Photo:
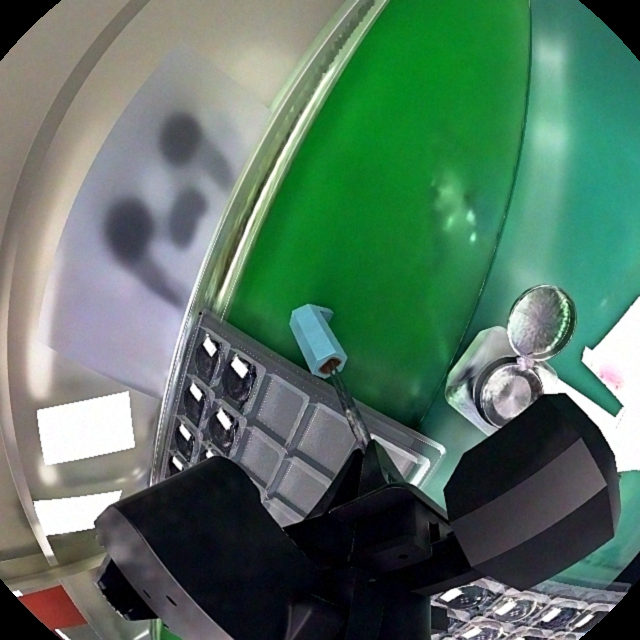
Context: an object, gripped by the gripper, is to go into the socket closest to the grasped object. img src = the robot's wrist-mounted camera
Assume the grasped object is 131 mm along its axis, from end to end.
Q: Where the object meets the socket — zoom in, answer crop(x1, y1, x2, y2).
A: crop(280, 320, 380, 420)
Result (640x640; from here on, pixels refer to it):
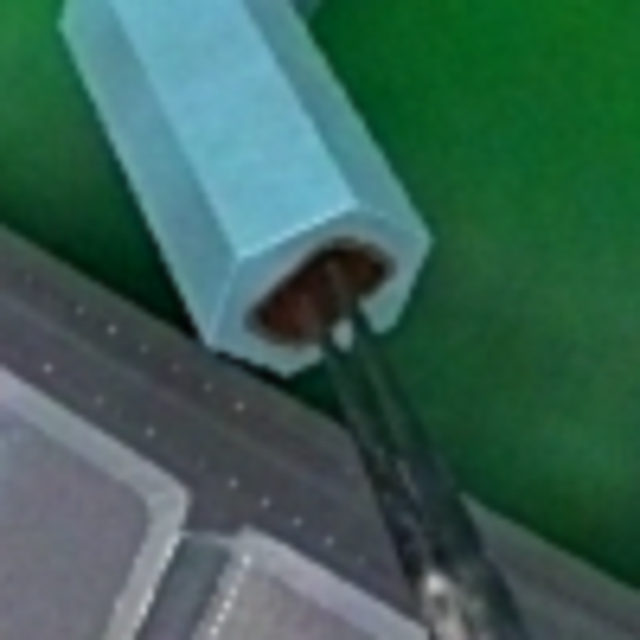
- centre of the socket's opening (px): (320, 294)
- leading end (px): (319, 280)
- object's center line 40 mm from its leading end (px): (462, 597)
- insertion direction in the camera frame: [-0.36, -0.61, 0.70]
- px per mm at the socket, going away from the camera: 5.3
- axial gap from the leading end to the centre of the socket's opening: 1 mm
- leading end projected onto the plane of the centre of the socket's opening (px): (315, 272)
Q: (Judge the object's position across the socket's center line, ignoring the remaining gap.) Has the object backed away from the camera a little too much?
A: No
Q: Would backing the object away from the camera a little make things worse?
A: No
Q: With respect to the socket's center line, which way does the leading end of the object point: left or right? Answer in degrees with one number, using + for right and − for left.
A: +3.2
